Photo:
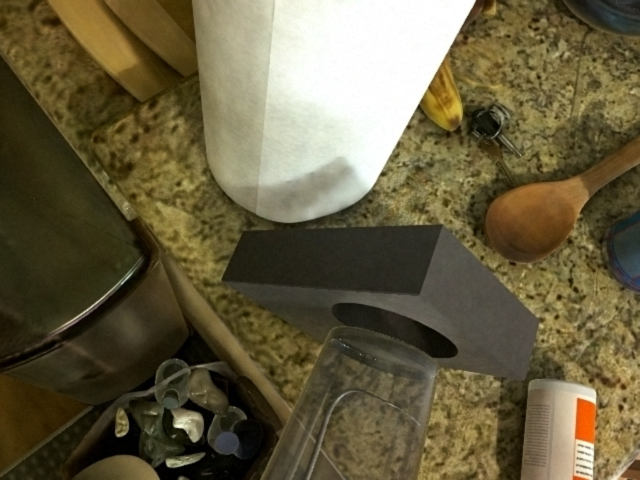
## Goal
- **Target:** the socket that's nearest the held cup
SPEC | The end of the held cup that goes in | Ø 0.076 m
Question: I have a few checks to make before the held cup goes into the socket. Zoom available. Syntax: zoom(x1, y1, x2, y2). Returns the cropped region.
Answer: zoom(250, 200, 530, 480)
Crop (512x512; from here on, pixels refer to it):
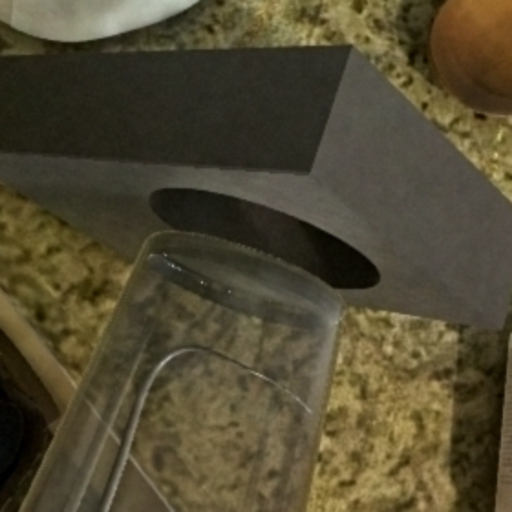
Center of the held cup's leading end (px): (246, 270)
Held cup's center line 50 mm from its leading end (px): (199, 414)
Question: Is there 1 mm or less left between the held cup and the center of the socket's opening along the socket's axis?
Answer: No
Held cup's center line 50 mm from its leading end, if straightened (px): (197, 413)
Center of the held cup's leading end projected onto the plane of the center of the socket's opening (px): (255, 242)
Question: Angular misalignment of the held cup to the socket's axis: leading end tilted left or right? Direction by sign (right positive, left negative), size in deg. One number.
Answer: -1
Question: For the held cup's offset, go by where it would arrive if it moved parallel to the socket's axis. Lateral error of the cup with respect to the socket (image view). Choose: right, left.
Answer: Left
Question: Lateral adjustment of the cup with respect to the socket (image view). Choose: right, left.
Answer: Right
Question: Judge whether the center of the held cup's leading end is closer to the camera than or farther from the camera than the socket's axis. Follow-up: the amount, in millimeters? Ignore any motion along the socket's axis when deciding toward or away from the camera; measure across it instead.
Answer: Hard to tell from this view: somewhere between 2 mm farther and 13 mm farther. A closer look or another angle would help.
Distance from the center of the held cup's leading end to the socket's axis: 5 mm
